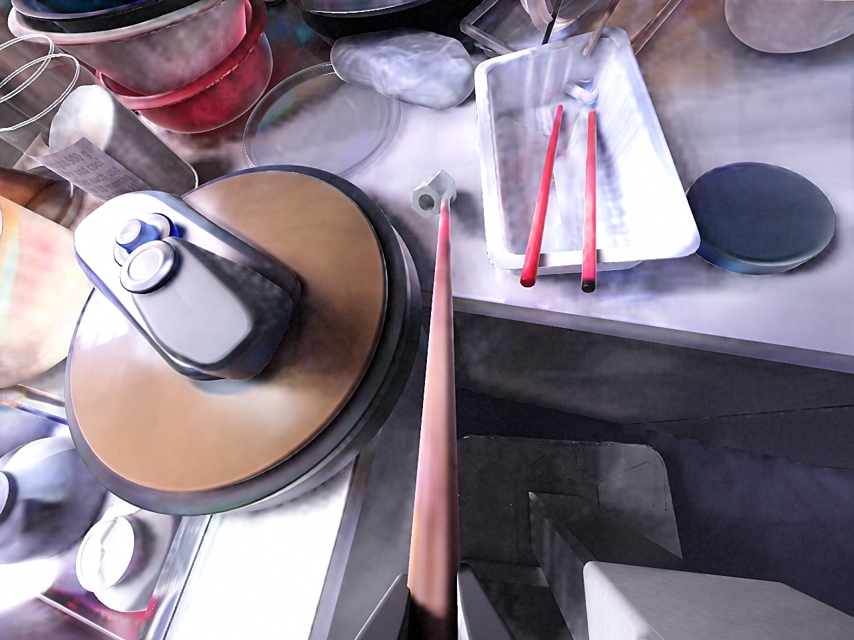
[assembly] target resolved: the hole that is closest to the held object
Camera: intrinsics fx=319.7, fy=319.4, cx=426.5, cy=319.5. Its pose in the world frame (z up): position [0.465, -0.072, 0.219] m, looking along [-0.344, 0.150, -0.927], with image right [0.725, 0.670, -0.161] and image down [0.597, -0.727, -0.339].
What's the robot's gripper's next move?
Tilt the held object's rear end 12° left, pivoting on its leading end. Shift the held object 15.5 mm left and 3.0 mm down in the image. Then guide it straight in.
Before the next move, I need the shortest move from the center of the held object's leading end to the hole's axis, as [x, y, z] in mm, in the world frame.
[-12.7, -9.1, -2.3]
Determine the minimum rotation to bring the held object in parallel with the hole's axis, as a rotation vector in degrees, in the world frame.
[3, -6, -10]
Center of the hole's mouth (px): (426, 202)
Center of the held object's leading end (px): (445, 201)
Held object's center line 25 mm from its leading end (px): (445, 213)
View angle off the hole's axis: 24°
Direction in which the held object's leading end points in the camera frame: [0.05, -0.62, 0.78]
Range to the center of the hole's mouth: 26.1 cm
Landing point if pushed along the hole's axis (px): (446, 200)
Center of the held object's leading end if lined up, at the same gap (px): (425, 203)
